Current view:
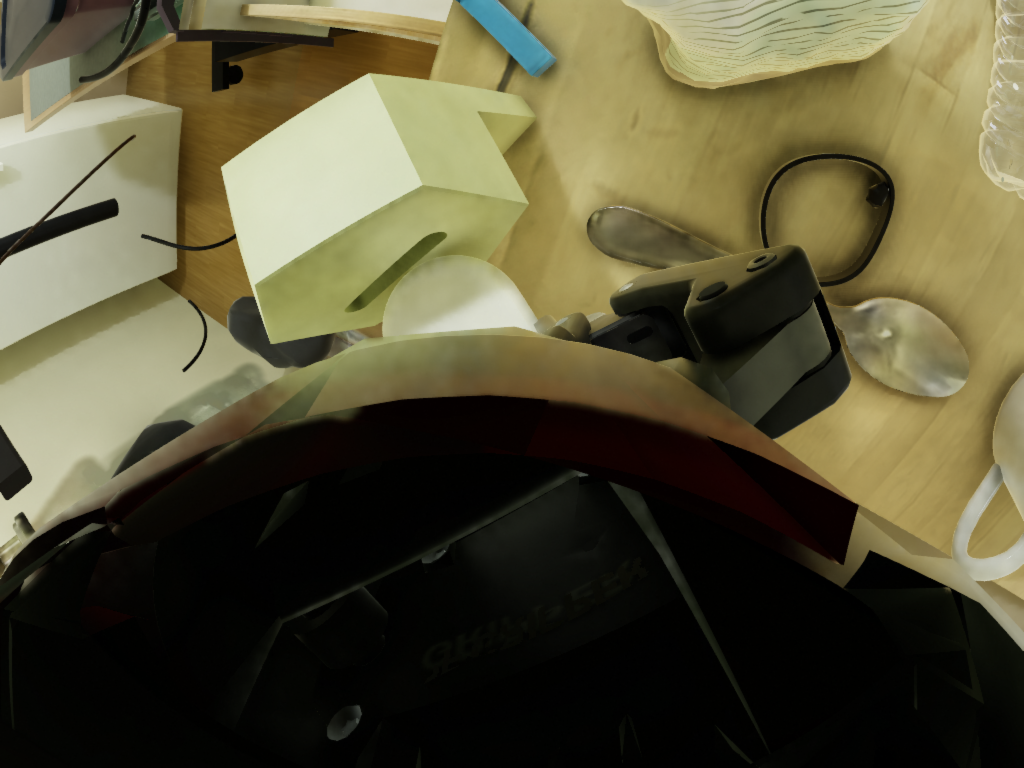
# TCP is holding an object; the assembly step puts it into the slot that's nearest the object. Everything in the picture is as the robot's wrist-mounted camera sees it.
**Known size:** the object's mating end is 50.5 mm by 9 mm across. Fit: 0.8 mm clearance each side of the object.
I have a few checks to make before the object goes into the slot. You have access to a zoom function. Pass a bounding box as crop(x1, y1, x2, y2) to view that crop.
crop(290, 170, 550, 430)
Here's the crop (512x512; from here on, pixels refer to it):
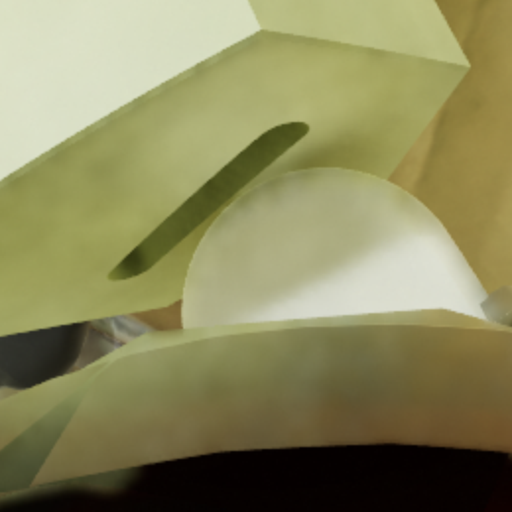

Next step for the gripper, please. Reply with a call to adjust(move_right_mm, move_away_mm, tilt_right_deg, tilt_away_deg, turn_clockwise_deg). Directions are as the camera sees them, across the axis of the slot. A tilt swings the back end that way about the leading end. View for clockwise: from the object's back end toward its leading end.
adjust(-8.1, -1.5, -9, -13, -29)
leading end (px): [244, 193]
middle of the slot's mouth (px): [199, 207]
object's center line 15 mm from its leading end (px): [292, 265]
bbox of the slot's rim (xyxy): [106, 121, 309, 280]
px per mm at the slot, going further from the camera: 2.0
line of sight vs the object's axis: 83°
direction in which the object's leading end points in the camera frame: [-0.54, -0.82, -0.18]

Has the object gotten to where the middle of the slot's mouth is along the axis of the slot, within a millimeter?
yes
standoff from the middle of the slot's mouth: 0 mm
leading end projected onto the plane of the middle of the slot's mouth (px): [243, 190]
